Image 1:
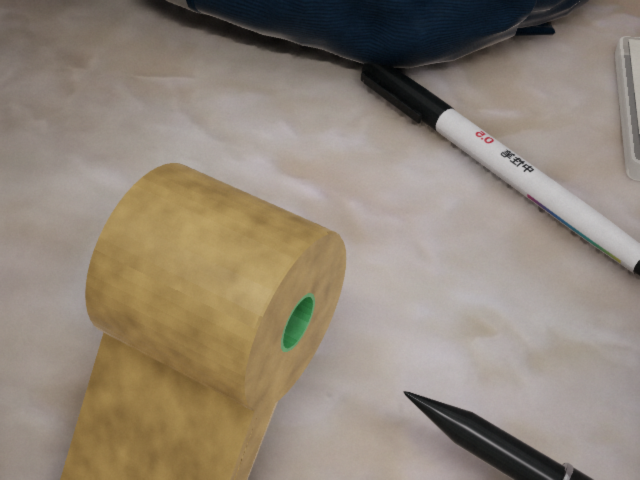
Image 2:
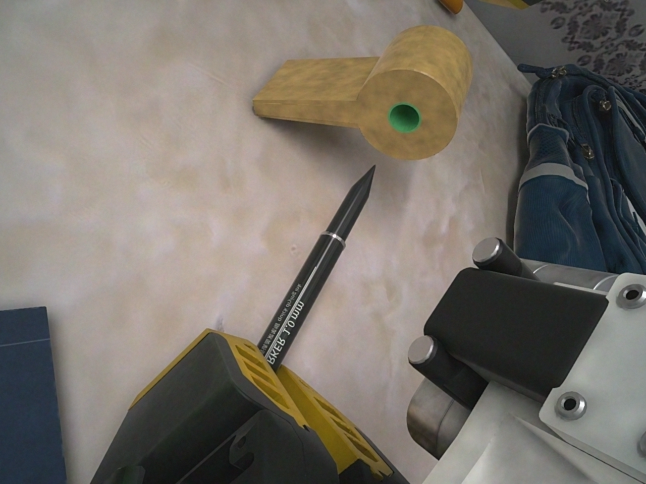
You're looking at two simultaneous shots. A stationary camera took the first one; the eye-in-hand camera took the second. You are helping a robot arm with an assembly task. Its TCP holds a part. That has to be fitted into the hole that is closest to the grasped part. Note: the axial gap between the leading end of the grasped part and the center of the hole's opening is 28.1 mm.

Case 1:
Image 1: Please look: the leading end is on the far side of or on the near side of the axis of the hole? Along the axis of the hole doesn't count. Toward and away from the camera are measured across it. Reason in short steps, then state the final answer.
Image 1: leading end at (403, 391), hole at (298, 322)
Image 2: leading end at (375, 164), hole at (404, 117)
Let g be the gap along the axis, d the offset away from image 1's camera, and s the offset downward in image 1
s ≈ 3.7 mm
In image 1 it looks 28.9 mm out along the axis: 0.94 g + 0.33 d = 28.9
In image 2 it looks 21.8 mm out along the axis: 0.55 g + 0.83 d + 0.08 s = 21.8
Solving: g = 28.2 mm, d = 7.2 mm
So: Far side
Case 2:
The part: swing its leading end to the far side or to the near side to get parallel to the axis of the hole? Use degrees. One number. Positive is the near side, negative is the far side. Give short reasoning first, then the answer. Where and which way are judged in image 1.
If it were straight, the part would be seen about 78° from end-on
It's seen about 92° from end-on
Its back end leans 92 - 78 = 14° to the far side, so its leading end points to the near side
So: -14
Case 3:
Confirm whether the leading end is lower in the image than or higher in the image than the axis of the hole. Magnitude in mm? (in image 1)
Lower, 3.7 mm
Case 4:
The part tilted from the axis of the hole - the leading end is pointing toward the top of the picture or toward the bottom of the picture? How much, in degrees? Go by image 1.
Up, 5°
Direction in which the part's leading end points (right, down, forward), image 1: [-0.86, -0.51, 0.10]
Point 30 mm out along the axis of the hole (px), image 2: (386, 156)
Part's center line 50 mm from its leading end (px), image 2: (321, 260)
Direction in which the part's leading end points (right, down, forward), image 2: [0.45, -0.79, 0.42]
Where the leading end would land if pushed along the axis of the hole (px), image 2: (392, 128)
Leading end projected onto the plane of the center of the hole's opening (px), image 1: (300, 341)
